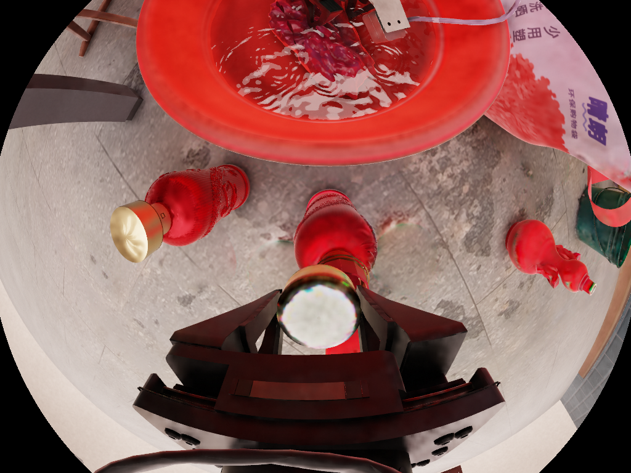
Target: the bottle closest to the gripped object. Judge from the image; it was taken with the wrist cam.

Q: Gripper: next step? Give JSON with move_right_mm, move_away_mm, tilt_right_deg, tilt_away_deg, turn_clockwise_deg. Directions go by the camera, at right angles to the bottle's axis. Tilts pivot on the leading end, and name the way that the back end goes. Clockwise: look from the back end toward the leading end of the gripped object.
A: {"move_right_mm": 14.4, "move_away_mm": 7.8, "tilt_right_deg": -1, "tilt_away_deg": 12, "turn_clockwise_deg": 0}

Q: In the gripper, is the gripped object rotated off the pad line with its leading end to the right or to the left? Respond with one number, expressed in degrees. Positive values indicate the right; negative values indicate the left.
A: 0

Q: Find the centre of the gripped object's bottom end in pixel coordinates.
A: [319, 298]

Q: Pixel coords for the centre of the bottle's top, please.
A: [341, 296]

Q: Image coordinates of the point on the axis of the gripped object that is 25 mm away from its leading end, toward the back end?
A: [319, 318]

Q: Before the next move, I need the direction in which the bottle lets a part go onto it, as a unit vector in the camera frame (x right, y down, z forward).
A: [0.02, -0.36, 0.93]

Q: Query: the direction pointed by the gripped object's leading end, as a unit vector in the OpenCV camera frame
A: [0.02, -0.17, 0.99]

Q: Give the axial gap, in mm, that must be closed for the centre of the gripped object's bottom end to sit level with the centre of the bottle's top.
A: 10.7 mm

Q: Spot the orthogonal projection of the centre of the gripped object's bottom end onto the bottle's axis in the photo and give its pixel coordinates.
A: [342, 306]

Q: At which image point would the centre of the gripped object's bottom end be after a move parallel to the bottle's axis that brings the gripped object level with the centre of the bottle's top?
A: [319, 288]
